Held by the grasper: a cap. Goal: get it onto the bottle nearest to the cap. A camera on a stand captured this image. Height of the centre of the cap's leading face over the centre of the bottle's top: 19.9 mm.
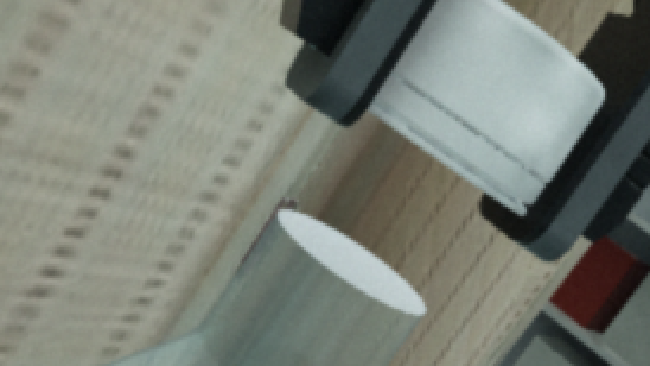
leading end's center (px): (435, 154)
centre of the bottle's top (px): (353, 261)
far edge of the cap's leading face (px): (436, 153)
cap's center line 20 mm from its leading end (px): (515, 36)
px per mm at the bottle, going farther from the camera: 1.4
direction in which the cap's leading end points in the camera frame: [-0.57, 0.81, 0.12]
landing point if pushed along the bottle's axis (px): (357, 266)
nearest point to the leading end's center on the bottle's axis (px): (430, 150)
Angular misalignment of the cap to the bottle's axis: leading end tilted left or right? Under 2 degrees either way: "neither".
neither
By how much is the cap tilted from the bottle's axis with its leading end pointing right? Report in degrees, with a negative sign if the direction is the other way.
+1
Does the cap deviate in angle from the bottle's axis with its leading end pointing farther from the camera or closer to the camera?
closer
